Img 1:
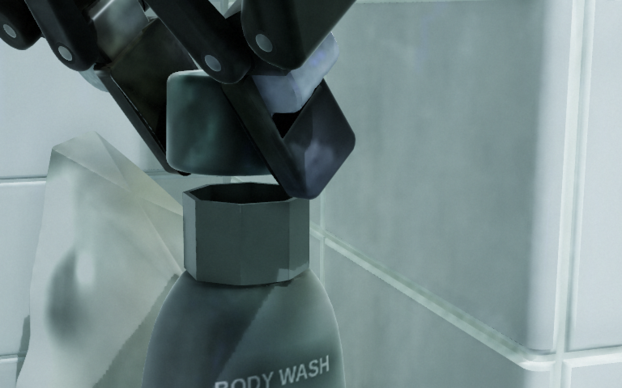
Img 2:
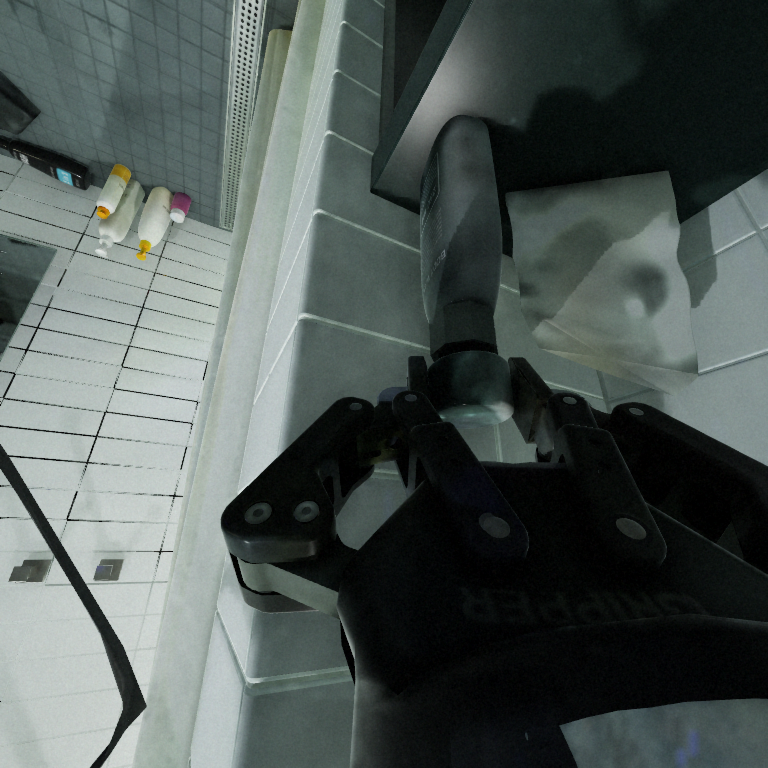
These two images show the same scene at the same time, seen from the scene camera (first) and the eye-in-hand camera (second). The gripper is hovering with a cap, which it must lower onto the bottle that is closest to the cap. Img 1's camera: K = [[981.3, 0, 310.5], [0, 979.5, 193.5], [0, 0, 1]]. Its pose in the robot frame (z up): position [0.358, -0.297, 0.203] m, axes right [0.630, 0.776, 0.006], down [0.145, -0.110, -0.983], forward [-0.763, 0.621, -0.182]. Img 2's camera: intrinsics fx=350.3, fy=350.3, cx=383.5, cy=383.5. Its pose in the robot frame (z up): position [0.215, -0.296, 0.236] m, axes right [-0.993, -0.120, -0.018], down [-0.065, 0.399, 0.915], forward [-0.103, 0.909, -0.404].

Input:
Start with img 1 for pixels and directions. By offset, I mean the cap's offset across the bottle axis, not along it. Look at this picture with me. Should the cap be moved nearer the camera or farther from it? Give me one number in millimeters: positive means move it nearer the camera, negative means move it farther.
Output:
-1.1 mm
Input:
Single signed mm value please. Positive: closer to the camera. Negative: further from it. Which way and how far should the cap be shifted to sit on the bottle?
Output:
-1.1
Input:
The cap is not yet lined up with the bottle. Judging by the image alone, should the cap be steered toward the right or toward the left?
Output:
Toward the right
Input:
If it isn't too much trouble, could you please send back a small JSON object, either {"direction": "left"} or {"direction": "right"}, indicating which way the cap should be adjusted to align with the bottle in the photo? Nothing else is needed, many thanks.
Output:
{"direction": "right"}
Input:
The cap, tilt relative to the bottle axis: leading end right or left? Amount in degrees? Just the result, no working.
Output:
1 deg left
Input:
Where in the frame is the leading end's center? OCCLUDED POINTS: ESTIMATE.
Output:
[241, 166]
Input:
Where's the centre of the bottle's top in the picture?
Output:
[245, 192]
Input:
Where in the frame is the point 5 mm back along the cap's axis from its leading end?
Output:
[241, 146]
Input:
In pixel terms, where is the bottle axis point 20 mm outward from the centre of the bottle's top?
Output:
[245, 112]
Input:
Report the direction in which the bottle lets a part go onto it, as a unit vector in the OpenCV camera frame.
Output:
[-0.01, 0.98, 0.18]
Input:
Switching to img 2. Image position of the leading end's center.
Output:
[466, 368]
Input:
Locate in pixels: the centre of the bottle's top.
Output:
[465, 356]
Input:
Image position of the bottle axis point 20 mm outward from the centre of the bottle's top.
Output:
[468, 397]
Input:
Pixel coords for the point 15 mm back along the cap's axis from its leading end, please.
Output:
[469, 399]
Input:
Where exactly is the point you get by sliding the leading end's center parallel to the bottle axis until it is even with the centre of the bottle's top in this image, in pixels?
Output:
[465, 355]
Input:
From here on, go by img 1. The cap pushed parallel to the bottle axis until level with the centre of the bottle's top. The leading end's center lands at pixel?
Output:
[241, 193]
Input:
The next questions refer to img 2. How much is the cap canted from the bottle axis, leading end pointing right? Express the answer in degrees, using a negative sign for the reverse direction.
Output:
0
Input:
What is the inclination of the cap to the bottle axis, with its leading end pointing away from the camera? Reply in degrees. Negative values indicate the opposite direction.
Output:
-1
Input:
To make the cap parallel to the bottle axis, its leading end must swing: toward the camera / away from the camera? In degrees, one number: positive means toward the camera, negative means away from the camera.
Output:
-1
